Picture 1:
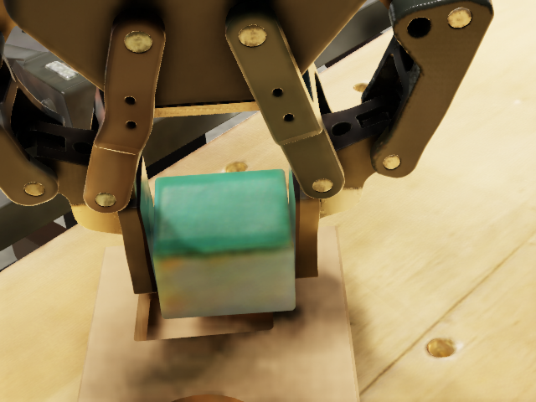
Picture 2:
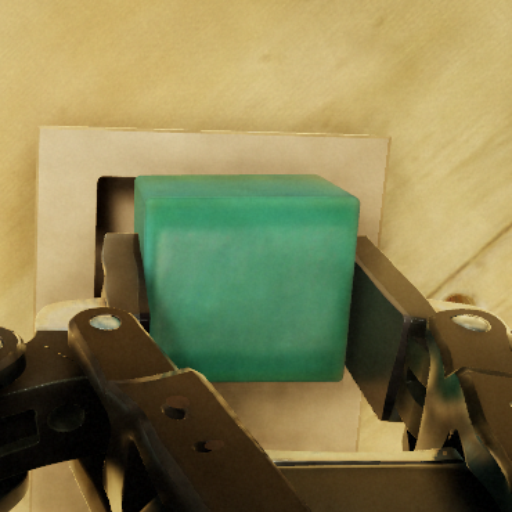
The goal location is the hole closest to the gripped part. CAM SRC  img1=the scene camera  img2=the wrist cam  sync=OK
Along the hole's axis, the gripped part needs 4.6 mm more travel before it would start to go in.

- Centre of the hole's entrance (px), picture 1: (204, 293)
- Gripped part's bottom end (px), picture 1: (227, 274)
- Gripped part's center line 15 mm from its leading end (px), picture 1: (223, 237)
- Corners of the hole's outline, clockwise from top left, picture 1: (142, 261), (270, 249), (273, 329), (132, 342)
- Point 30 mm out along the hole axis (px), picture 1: (191, 214)
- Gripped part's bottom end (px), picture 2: (222, 257)
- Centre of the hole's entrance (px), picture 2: (185, 265)
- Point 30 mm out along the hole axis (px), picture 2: (201, 293)
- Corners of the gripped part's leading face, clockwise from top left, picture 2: (134, 173), (319, 172), (305, 335), (131, 336)
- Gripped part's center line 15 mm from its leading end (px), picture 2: (236, 276)
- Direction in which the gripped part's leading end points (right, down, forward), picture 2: [-0.01, -0.28, 0.96]
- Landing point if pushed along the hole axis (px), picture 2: (219, 253)
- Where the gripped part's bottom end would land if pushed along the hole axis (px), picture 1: (228, 285)

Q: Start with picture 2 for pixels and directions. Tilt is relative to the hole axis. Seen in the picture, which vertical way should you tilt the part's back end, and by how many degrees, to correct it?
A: Up, 5°

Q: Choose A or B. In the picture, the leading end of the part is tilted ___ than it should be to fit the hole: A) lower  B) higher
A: B

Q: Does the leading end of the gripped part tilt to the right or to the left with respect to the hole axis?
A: Left

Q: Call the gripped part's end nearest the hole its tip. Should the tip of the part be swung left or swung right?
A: It should be swung right.

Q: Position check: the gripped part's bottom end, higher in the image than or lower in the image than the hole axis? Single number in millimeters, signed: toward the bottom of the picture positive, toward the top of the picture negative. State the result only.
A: -3

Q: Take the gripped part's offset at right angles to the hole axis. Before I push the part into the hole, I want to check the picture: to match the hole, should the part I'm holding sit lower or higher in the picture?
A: lower

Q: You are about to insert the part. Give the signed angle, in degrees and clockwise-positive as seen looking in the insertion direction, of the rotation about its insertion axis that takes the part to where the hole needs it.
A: +2°

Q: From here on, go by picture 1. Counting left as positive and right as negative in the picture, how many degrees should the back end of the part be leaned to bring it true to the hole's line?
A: 3°

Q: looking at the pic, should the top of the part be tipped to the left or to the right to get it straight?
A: left
